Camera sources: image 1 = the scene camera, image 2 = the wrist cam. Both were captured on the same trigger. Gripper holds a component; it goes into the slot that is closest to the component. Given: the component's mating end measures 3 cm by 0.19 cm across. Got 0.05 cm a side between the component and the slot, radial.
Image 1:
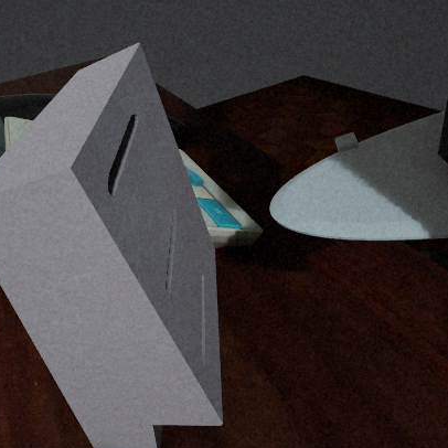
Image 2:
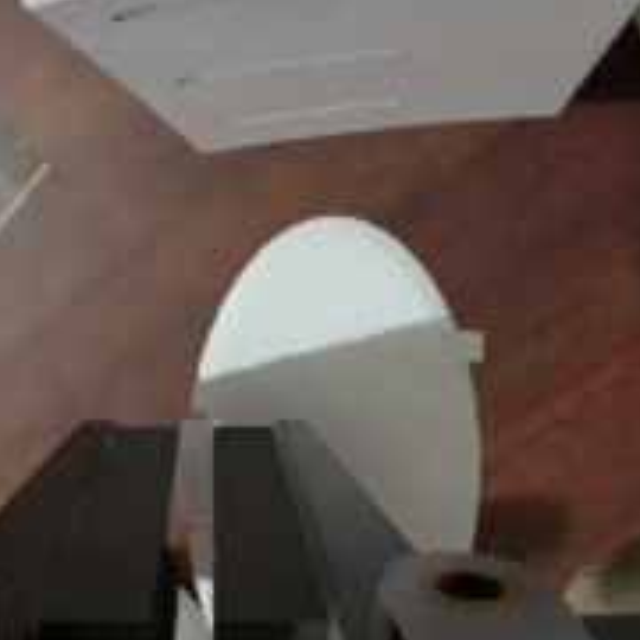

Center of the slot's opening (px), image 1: (171, 247)
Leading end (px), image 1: (270, 209)
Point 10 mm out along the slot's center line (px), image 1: (213, 238)
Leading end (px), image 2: (336, 216)
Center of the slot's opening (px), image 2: (284, 63)
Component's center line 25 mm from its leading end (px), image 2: (334, 404)
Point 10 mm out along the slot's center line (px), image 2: (293, 131)
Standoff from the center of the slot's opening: 22.8 mm
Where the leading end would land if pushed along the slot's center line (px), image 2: (314, 56)
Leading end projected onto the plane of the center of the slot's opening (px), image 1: (171, 231)

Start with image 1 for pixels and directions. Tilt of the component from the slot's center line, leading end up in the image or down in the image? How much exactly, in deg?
Down, 2 deg

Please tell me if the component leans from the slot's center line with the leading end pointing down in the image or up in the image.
Down

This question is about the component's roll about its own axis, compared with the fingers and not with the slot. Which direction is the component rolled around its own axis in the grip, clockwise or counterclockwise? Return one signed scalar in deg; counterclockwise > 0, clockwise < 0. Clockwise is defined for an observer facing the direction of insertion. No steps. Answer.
7

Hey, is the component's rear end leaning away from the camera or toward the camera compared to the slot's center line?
Toward

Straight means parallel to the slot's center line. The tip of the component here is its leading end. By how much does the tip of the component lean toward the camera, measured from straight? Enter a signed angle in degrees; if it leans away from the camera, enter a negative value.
-10°

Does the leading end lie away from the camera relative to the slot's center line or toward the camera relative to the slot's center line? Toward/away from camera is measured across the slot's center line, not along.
Away

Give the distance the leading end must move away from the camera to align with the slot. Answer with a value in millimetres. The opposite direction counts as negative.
-2.4

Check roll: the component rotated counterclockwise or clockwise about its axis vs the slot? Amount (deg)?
Clockwise, 6 deg

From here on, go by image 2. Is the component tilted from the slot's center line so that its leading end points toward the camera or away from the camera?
Away

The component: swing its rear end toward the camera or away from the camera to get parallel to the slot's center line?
Away

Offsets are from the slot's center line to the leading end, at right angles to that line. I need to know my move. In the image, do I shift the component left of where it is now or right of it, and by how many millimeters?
Left of it, 4.2 mm
